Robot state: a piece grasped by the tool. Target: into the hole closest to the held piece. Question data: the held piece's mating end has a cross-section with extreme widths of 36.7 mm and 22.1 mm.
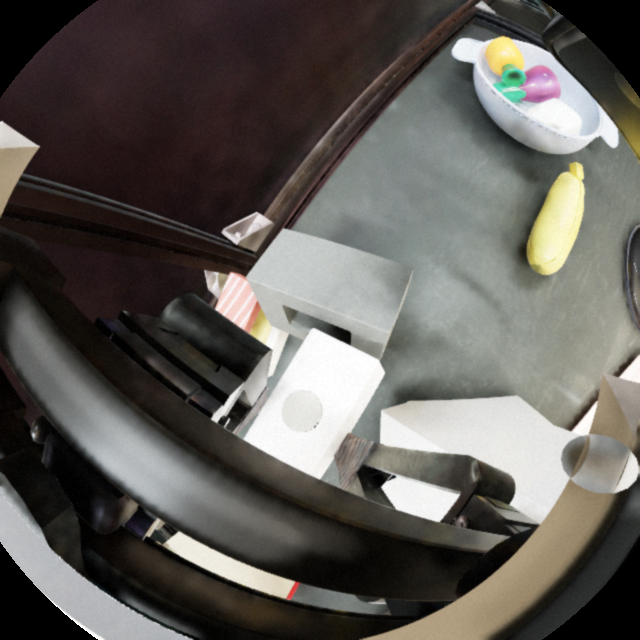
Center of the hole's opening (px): [317, 328]
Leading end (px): [350, 349]
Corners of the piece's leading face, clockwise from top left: [311, 326], [380, 359], [386, 372], [326, 342]
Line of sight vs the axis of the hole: 69°
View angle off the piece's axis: 81°
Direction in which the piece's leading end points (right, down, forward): [0.52, -0.83, 0.20]
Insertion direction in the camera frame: [0.44, -0.81, 0.39]
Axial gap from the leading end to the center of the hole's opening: 6 mm
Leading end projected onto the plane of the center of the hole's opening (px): [354, 339]
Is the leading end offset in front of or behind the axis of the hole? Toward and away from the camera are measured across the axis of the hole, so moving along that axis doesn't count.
In front
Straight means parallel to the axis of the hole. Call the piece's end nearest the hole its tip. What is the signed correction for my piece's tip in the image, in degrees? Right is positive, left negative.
-4°
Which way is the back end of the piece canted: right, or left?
It's canted left.
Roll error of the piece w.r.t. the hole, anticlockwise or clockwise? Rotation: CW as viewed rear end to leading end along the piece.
Anticlockwise
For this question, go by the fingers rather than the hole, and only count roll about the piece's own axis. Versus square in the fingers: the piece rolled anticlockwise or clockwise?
Anticlockwise
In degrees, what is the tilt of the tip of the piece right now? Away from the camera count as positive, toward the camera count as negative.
-11°
